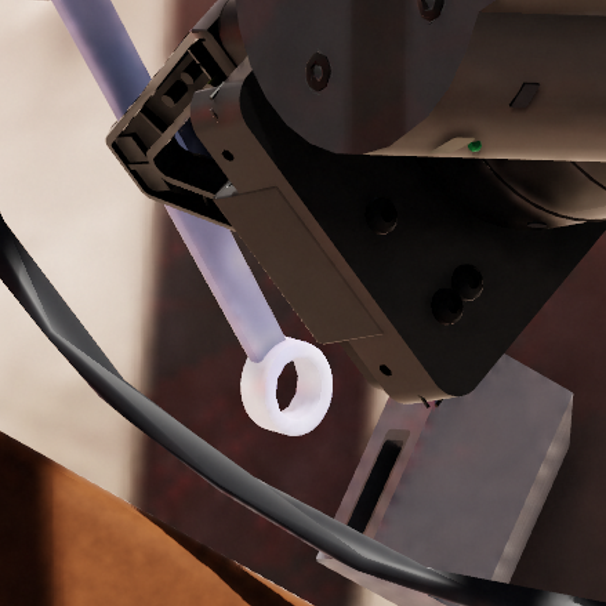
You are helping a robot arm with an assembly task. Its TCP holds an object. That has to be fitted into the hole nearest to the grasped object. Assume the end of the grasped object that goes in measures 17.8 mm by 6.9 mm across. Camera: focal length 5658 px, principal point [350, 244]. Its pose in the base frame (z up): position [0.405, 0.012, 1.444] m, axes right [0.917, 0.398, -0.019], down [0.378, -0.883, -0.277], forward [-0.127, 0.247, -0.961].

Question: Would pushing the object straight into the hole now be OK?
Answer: No. Tilt the object's rear end 27 degrees down in the image and 15 degrees away from the camera, pivoting on its leading end. Roll it 8 degrees clockwise, as seen from its rear end. Shift the object 4.3 mm down in the image and 6.3 mm towards the camera. Then push it straight in.

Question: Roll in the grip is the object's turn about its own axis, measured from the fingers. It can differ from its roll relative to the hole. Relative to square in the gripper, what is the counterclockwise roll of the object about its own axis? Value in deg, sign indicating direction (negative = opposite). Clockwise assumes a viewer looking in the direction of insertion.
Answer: -1

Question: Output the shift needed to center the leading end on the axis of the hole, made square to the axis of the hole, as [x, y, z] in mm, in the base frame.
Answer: [2.5, -5.7, 4.5]

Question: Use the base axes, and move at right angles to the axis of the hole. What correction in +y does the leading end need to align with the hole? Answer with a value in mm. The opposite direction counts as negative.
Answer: -5.7

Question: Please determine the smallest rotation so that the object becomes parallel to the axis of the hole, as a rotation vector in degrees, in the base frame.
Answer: [11, -20, 20]

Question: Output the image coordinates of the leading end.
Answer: [307, 422]

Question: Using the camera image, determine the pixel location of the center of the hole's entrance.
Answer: [374, 487]

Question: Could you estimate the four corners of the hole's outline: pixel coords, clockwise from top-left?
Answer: [385, 440], [405, 439], [362, 534], [342, 534]

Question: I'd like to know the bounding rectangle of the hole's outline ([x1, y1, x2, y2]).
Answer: [342, 439, 405, 534]

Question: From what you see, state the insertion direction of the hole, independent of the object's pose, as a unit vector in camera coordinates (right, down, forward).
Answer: [0.81, 0.47, 0.36]

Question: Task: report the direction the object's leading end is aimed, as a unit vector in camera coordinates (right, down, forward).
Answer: [0.40, 0.76, 0.51]

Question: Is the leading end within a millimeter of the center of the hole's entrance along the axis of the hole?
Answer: no

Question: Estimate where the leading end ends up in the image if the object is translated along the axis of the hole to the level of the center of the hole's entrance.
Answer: [374, 459]

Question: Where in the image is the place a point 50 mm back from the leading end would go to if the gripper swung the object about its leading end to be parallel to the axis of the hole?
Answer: [79, 295]
